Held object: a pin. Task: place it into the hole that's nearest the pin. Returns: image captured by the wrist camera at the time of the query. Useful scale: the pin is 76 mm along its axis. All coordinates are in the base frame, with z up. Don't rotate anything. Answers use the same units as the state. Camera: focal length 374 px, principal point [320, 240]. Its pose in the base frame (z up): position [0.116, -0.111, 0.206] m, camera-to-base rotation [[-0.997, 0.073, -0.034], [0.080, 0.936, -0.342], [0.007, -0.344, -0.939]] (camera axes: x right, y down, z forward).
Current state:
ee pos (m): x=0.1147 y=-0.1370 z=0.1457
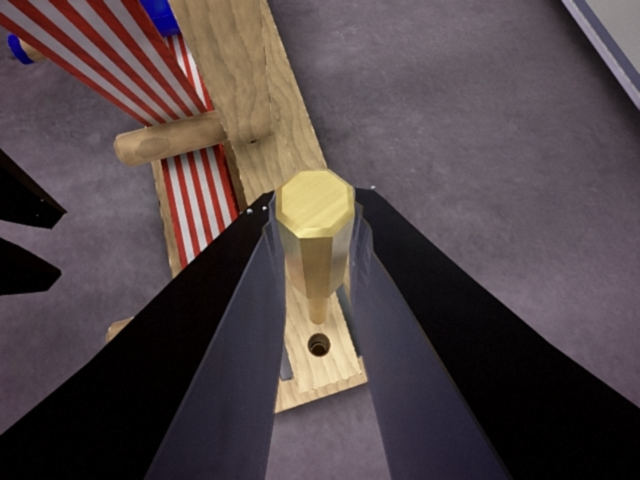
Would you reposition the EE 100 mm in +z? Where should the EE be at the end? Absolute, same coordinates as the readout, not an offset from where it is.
x=0.1147 y=-0.1370 z=0.2457
